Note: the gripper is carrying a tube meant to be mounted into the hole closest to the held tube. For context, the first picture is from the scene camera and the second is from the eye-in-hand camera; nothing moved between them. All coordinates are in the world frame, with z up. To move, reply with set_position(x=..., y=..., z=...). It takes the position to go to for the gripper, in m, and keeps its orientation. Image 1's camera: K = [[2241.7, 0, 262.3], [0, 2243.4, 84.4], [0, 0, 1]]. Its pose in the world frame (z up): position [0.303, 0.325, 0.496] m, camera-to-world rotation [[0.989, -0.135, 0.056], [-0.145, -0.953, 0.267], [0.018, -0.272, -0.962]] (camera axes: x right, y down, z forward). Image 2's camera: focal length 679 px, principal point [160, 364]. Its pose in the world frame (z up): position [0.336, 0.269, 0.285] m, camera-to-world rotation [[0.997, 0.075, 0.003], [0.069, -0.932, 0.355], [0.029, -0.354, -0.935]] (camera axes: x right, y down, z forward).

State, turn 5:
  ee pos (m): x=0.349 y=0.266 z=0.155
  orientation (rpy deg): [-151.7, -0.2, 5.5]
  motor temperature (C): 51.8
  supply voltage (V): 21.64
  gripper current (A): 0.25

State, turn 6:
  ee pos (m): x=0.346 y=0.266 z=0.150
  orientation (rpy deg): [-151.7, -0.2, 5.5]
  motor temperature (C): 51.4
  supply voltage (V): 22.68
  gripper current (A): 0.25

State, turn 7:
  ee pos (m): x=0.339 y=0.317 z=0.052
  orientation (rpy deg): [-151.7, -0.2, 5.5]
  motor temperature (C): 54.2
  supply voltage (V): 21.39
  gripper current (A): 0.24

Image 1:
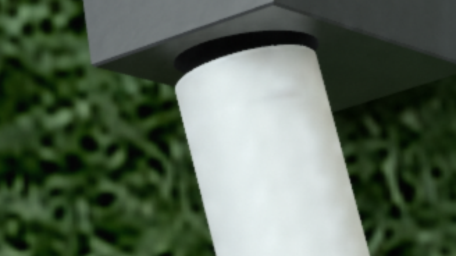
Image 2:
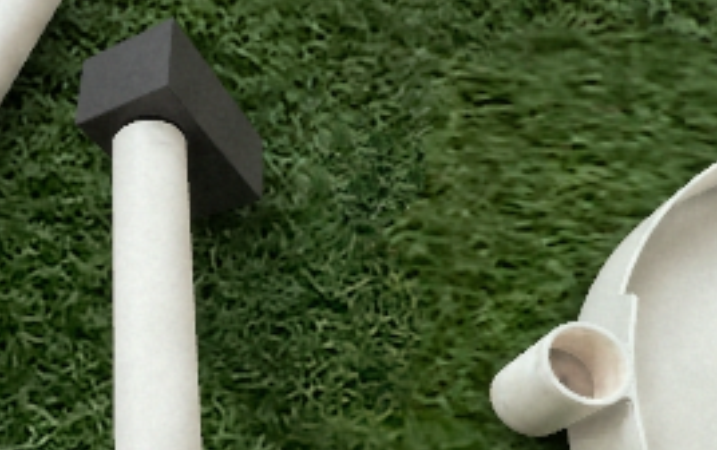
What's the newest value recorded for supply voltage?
21.39 V
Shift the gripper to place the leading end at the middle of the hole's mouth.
set_position(x=0.340, y=0.321, z=0.049)
